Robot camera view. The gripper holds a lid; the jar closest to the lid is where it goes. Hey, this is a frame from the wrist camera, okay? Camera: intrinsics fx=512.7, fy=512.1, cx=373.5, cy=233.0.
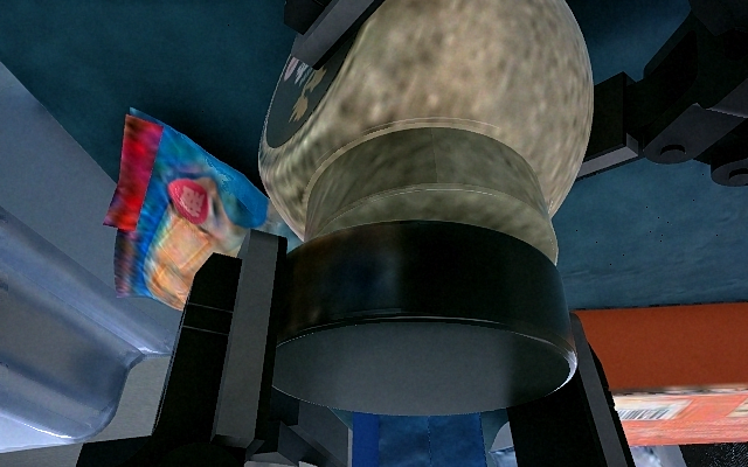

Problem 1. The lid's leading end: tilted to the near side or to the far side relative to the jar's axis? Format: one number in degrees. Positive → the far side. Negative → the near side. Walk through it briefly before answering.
Leading end at [411, 296]
10 mm back along its center line: [412, 341]
If it were straight, that would be at [414, 339]
The difference has a component of 2.7 px to the far side
At about 2.35 px/mm, that's 2.7 / 2.35 = 1.1 mm
Its back end leans asin(1.1 / 10) = 6° that way, so its leading end points to the near side
Final answer: -6

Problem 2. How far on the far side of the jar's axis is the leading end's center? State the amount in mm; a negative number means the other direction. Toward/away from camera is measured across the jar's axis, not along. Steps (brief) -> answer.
Leading end at [411, 296], jar at [428, 276]
Gap along the axis ≈ 4.5 mm
Pushed straight on, it lands at [410, 279]
Its miss has a component of 1.8 px to the far side
Scale that way ≈ 2.6 px/mm
Offset = 1.8 / 2.6 = 0.7 mm
Final answer: +0.7

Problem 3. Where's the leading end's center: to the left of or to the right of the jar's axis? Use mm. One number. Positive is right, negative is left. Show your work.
Leading end at [411, 296], jar at [428, 276]
Gap along the axis ≈ 4.5 mm
Pushed straight on, it lands at [410, 279]
Its miss has a component of 17.9 px left
Scale that way ≈ 4.63 px/mm
Offset = 17.9 / 4.63 = 3.9 mm
Final answer: -3.9

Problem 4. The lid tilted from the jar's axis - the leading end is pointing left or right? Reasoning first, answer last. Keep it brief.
Leading end at [411, 296]
10 mm back along its center line: [412, 341]
If it were straight, that would be at [414, 339]
The difference has a component of 2.5 px left
At about 4.99 px/mm, that's 2.5 / 4.99 = 0.5 mm
Its back end leans asin(0.5 / 10) = 3° that way, so its leading end points right
Final answer: right

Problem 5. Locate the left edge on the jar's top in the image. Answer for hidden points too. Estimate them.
[303, 285]

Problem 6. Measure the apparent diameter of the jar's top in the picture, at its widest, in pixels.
259 px

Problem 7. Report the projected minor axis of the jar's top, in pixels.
147 px

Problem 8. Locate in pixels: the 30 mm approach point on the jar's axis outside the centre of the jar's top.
[441, 414]

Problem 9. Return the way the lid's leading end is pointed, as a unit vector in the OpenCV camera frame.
[0.03, -0.84, 0.54]
